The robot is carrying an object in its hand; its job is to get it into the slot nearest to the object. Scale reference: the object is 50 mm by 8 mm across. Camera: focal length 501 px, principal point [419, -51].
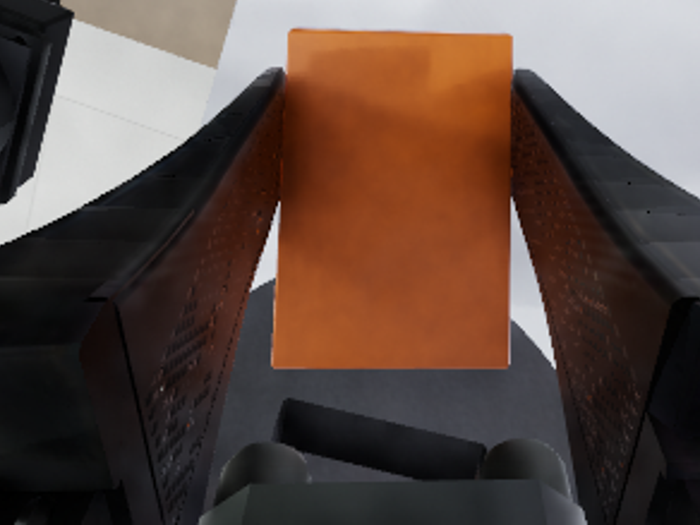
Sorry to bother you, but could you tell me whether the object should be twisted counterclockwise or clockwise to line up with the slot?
Clockwise
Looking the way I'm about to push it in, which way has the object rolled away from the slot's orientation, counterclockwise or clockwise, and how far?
Counterclockwise, 5°.
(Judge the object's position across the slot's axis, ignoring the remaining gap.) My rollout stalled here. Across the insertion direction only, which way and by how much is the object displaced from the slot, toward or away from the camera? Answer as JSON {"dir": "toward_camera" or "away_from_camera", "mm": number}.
{"dir": "toward_camera", "mm": 7.4}
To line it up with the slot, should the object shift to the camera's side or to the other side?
the other side
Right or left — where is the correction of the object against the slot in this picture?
Right
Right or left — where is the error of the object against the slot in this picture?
Left
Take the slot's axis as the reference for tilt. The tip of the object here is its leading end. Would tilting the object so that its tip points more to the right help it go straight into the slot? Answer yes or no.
no
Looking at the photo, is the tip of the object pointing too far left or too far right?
It's pointing too far right.
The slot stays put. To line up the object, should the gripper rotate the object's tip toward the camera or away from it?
Rotate the tip 15° away from the camera.
